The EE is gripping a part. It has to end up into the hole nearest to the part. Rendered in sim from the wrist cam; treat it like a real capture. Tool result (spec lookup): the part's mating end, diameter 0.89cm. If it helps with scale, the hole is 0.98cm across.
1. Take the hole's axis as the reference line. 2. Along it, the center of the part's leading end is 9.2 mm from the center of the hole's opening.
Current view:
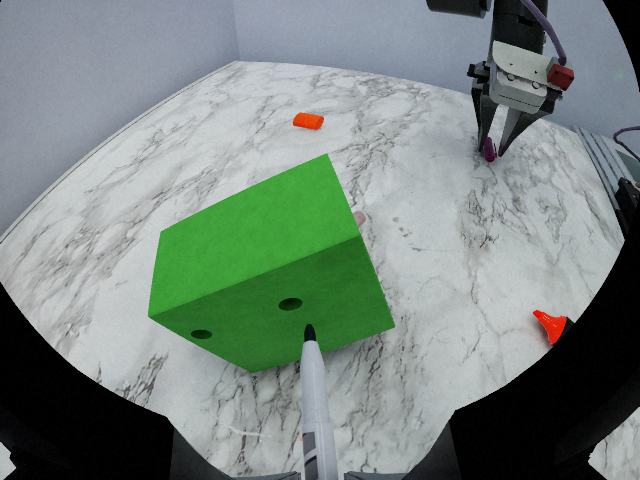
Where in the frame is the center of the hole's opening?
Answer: (290,304)
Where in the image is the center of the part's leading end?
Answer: (309,323)
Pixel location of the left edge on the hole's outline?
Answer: (278,306)
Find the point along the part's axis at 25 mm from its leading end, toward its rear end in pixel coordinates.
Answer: (313,384)
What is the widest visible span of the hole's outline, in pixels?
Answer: 24
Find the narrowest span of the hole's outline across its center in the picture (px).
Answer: 12
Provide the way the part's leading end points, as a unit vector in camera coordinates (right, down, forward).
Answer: [-0.08, -0.69, 0.71]
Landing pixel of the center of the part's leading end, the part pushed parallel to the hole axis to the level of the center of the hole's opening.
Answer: (304,303)
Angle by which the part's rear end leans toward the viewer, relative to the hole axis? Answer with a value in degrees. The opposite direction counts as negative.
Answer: 4
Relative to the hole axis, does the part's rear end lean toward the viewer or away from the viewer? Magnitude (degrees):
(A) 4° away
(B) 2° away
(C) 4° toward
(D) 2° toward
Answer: C
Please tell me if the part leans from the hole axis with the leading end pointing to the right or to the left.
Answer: right
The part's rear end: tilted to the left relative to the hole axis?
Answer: yes
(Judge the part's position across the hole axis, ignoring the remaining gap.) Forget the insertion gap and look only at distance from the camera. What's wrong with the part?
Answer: Too far from the camera.
